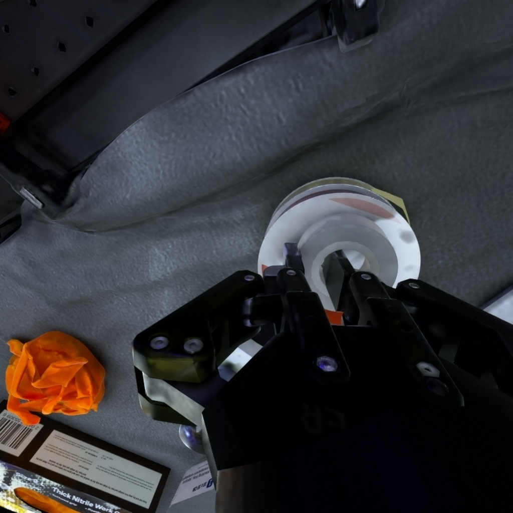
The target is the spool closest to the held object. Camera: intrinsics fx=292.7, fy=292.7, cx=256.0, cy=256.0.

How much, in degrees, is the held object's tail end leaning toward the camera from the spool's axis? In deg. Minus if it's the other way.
1
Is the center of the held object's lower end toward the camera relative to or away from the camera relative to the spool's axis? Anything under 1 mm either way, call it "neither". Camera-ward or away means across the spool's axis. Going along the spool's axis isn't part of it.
Toward
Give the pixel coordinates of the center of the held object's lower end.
x=341, y=256
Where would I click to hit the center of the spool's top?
x=335, y=271
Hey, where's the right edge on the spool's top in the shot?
x=421, y=254
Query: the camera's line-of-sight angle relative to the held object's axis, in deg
26 degrees
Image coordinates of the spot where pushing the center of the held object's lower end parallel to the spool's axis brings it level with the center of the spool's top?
x=341, y=254
